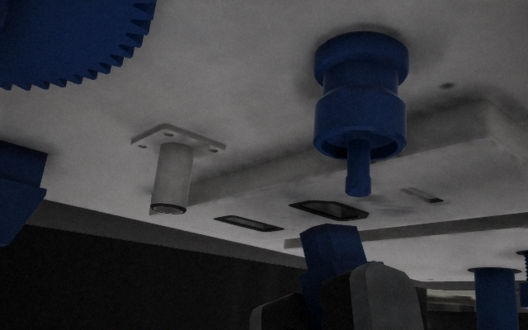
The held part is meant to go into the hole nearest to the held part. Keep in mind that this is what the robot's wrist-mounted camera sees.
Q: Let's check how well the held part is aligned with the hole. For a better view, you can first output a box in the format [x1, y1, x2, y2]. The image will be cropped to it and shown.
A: [280, 180, 400, 300]
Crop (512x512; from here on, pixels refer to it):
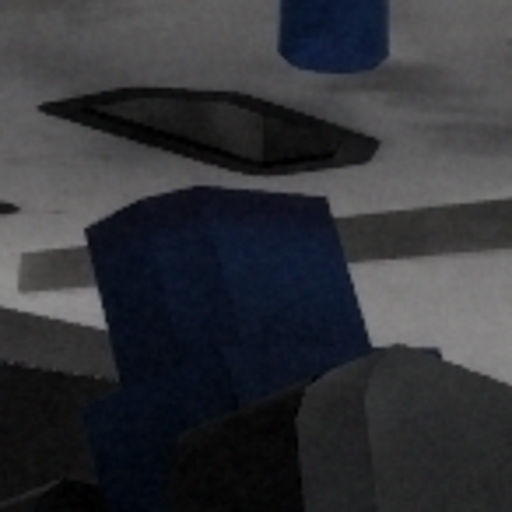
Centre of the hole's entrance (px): [226, 132]
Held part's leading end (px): [219, 212]
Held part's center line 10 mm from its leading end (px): [260, 362]
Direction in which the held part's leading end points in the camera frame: [-0.20, -0.89, 0.42]
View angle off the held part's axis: 75 degrees
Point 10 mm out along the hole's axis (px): [220, 284]
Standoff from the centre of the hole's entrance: 5.3 mm
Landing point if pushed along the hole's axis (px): [222, 133]
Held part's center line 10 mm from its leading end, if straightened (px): [213, 368]
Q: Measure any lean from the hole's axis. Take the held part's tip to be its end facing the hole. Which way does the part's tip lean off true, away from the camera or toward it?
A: Away
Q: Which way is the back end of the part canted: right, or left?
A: It's canted right.
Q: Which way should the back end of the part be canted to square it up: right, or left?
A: It should be canted left.
